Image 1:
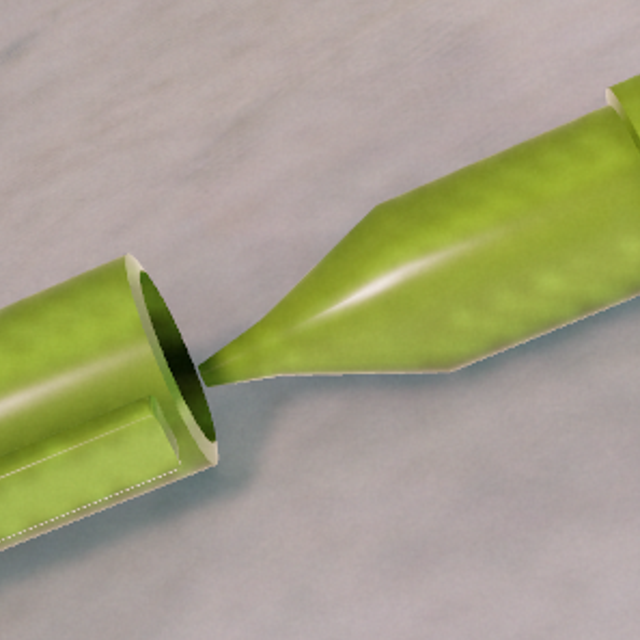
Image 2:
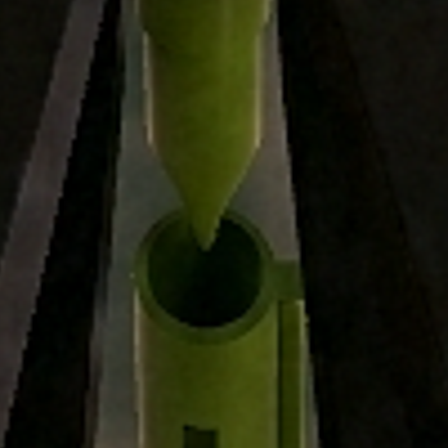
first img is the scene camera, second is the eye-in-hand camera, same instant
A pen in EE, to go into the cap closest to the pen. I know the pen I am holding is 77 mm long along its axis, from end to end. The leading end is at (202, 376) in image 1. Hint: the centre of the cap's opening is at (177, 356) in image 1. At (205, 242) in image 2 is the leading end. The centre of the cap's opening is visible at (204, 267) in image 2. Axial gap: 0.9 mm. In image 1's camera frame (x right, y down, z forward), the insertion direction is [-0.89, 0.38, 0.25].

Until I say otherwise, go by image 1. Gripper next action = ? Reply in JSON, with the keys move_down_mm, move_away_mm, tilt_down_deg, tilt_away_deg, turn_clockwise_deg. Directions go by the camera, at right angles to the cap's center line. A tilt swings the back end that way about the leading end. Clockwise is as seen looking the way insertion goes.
{"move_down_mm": -1.9, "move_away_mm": -0.9, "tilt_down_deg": 0, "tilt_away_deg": 0, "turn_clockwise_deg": 0}
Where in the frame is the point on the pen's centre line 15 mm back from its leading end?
(413, 288)
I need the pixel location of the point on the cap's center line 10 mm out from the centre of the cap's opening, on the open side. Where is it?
(316, 298)
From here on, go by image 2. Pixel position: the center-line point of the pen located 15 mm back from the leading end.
(204, 129)
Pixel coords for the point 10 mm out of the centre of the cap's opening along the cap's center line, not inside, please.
(203, 192)
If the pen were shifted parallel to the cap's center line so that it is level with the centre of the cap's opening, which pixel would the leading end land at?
(205, 249)
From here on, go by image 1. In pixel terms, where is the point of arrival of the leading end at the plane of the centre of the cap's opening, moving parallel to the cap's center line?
(189, 382)
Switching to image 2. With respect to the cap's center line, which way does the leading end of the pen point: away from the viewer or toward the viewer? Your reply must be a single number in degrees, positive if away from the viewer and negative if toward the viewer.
0
